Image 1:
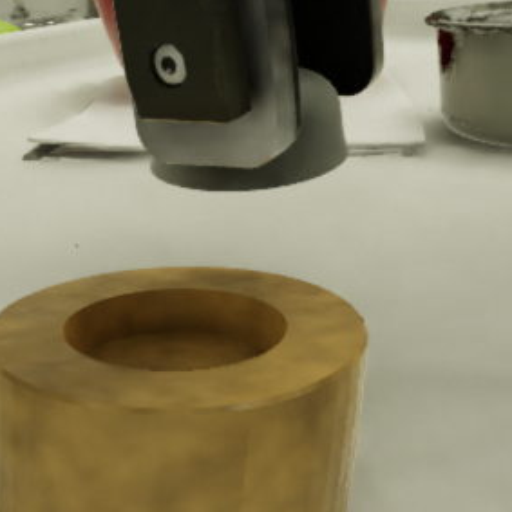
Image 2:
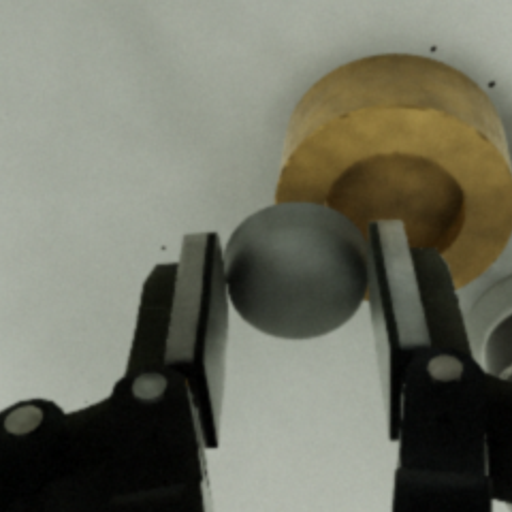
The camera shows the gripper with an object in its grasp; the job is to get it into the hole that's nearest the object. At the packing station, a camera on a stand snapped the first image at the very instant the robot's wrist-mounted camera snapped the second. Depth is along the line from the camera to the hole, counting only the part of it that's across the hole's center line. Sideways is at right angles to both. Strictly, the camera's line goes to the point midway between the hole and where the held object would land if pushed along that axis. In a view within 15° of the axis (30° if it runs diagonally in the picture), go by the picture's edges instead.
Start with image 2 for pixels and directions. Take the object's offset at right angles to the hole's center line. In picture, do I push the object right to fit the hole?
Yes
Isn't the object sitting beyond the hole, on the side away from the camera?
Yes
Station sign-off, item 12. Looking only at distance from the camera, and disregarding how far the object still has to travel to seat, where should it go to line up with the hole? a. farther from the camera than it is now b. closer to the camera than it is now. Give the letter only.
b
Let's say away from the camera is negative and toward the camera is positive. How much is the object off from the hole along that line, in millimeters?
-0.7 mm
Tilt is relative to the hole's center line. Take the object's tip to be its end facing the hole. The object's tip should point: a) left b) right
b
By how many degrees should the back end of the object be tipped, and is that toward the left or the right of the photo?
5.8°, toward the left.
